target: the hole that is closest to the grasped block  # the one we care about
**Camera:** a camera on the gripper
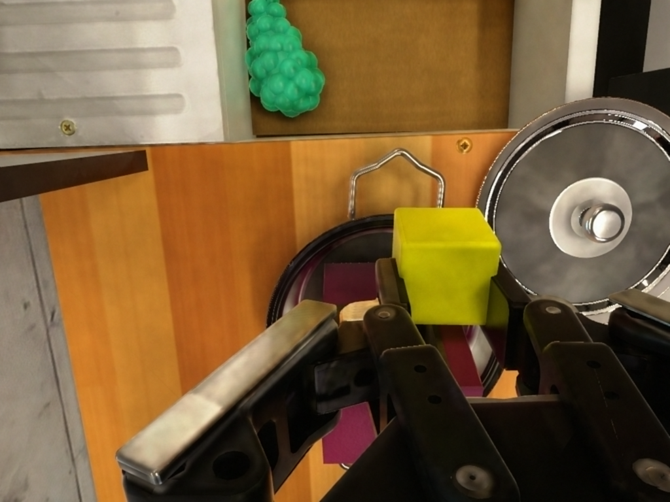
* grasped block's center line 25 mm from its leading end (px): (442, 235)
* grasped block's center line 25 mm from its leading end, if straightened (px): (442, 238)
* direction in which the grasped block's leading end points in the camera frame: [0.01, 0.90, 0.45]
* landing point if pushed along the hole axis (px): (434, 322)
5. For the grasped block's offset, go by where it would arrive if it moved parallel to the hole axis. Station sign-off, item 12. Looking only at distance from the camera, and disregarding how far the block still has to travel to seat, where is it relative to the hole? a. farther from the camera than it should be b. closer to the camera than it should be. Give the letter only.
a
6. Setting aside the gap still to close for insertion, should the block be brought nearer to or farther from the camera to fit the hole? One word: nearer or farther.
nearer
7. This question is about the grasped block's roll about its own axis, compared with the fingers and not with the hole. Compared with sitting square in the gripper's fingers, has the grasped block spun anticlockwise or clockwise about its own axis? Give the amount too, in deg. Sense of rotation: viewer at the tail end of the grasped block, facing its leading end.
clockwise, 1°
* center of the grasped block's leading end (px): (436, 301)
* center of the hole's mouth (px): (387, 336)
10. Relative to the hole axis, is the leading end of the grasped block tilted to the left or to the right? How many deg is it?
0°
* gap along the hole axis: 9.1 mm
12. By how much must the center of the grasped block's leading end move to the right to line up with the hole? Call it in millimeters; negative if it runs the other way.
-15.5
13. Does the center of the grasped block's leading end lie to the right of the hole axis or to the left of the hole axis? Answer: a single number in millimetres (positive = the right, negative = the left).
15.5
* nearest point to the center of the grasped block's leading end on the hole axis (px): (388, 315)
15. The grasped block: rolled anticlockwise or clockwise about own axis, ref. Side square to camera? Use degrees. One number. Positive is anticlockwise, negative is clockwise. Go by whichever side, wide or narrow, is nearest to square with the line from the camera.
12
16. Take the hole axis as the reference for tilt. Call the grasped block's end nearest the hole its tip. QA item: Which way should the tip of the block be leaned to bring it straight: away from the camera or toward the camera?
The tip should be leaned 5° away from the camera.
